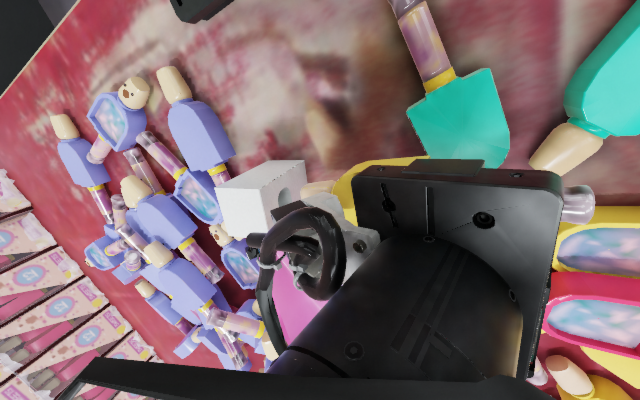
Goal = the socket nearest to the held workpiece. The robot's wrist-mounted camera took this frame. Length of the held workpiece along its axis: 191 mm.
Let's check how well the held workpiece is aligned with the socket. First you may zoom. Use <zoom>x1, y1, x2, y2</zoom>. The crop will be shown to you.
<zoom>240, 130, 380, 270</zoom>
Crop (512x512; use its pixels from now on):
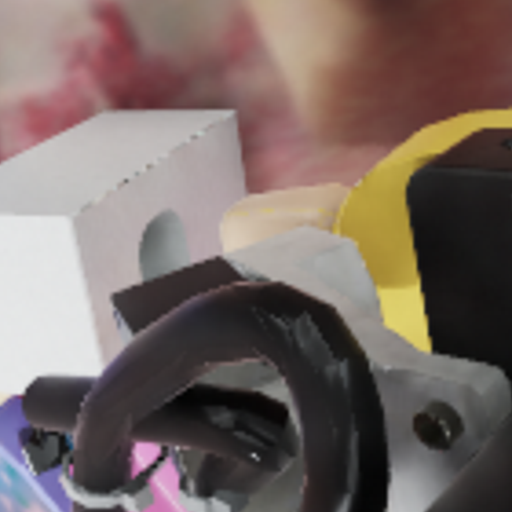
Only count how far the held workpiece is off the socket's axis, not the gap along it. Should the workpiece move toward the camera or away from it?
toward
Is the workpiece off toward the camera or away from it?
away
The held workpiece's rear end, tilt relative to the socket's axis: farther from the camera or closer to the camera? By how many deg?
closer, 12 degrees
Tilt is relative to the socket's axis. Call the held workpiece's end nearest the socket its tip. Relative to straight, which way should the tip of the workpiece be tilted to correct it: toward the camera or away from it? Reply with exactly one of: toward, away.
toward
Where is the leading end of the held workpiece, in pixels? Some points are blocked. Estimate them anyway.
(239, 237)
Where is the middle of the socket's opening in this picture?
(166, 264)
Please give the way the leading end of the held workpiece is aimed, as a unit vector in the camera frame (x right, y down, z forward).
[-0.83, -0.04, 0.56]
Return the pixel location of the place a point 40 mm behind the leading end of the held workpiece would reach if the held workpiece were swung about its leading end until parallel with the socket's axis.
(385, 243)
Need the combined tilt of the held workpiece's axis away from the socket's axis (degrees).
12 degrees
